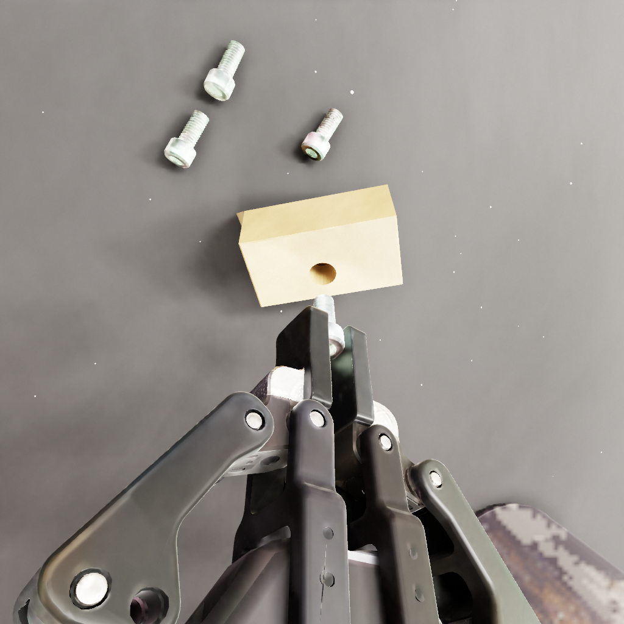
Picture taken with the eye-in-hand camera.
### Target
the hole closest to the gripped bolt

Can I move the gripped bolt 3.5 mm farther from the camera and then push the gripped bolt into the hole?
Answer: Yes. It's already straight, so go ahead.
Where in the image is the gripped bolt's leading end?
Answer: [323, 302]
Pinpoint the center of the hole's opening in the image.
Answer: [322, 274]
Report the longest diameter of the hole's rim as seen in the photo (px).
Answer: 28
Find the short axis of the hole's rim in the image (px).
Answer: 22
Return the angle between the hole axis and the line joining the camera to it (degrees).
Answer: 37
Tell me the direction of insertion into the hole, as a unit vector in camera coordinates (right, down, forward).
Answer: [-0.01, -0.66, 0.75]
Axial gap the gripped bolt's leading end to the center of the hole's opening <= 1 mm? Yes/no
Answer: No
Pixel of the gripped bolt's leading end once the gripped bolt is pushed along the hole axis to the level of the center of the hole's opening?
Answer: [321, 267]
